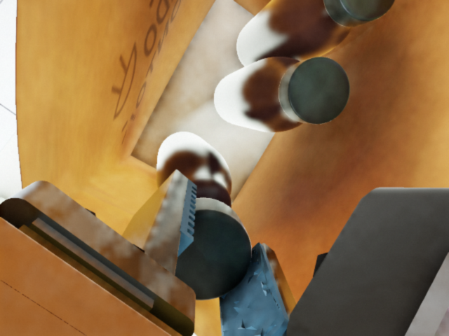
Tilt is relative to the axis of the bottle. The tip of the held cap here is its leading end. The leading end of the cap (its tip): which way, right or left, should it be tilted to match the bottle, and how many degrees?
Left, 3.4°
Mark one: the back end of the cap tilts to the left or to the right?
left
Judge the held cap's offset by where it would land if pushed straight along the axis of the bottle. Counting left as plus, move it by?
-6.3 mm
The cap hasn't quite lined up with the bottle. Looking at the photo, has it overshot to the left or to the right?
It has overshot to the left.
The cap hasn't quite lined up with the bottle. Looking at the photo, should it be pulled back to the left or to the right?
It should be pulled back to the right.
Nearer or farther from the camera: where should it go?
farther
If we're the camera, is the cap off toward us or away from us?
toward us
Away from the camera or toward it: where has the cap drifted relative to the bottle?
Toward it
